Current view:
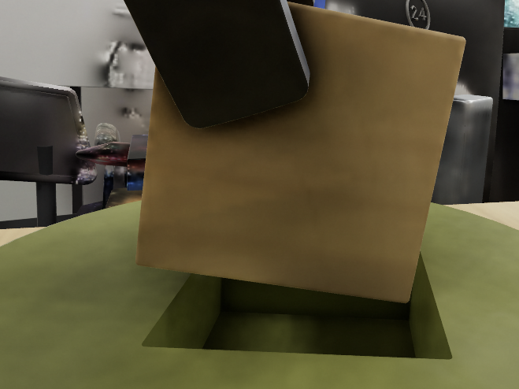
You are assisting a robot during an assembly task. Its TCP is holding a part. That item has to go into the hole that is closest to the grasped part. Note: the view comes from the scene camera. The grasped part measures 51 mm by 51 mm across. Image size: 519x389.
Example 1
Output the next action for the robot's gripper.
Tilt the part's rear end 6 degrees left, pivoting on its lower end. Move the part 5.6 mm right and 11.3 mm closer to the camera. Then slide it straight in.

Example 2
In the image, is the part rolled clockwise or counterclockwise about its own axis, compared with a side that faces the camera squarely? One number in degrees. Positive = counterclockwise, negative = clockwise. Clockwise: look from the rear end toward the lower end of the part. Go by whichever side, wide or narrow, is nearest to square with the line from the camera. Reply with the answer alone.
-3

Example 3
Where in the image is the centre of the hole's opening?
(313, 280)

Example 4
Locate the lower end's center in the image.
(290, 234)

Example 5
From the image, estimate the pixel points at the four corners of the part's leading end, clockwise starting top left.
(210, 185), (388, 214), (409, 305), (133, 266)

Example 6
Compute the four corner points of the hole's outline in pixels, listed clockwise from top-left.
(222, 229), (417, 240), (453, 359), (139, 346)

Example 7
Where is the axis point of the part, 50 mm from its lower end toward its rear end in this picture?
(326, 19)

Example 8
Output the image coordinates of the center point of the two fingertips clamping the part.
(274, 69)

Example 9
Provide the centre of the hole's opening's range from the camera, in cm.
11.4 cm

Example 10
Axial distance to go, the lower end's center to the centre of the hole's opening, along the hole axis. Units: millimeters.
5.9 mm

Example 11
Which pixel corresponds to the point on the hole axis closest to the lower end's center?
(314, 255)

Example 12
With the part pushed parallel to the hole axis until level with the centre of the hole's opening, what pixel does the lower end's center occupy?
(289, 257)

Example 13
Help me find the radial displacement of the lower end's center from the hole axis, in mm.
12.6 mm
